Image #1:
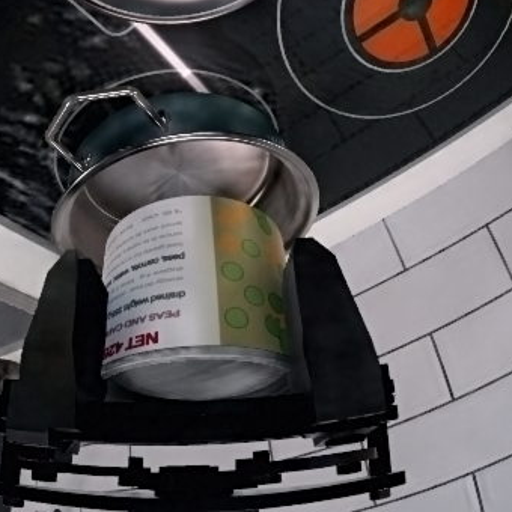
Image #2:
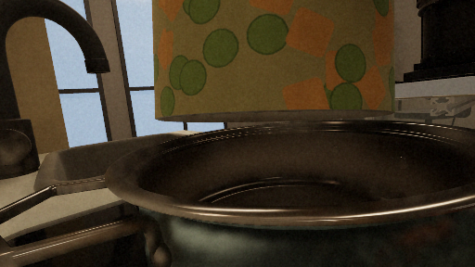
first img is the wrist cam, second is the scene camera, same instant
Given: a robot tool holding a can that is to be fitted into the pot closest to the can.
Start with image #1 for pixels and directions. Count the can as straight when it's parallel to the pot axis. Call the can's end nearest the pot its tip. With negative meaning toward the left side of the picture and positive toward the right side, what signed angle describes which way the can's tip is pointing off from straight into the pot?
+6°

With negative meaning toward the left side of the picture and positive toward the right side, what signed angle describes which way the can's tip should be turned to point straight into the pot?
-6°

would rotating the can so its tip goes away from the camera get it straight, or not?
no

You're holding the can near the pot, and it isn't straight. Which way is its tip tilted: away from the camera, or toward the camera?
away

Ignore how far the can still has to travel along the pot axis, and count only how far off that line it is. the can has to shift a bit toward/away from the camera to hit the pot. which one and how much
toward, 5.0 mm

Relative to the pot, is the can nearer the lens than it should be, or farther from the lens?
Farther
